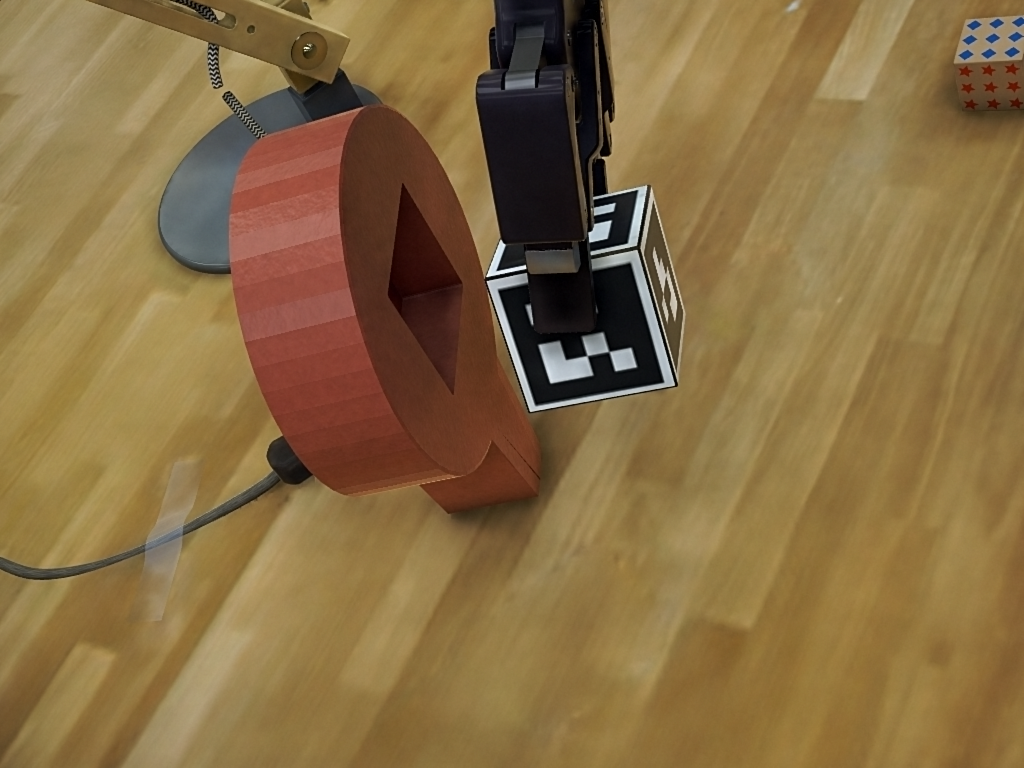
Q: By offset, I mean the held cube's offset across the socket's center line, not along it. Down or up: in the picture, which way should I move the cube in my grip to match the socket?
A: up
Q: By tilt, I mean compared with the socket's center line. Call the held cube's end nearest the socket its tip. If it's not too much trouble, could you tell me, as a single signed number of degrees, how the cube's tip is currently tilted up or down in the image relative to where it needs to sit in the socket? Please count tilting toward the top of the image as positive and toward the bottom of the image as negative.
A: +1.9°
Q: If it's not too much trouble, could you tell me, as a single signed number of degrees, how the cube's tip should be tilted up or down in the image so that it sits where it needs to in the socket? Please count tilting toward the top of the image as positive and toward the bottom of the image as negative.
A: -1.9°
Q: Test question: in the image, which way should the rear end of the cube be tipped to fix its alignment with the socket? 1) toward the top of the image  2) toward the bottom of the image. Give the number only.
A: 1
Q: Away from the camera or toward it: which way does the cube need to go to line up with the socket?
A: toward
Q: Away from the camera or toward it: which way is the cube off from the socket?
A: away
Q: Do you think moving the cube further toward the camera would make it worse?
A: No
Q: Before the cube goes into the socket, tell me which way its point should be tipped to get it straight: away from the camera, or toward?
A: Away
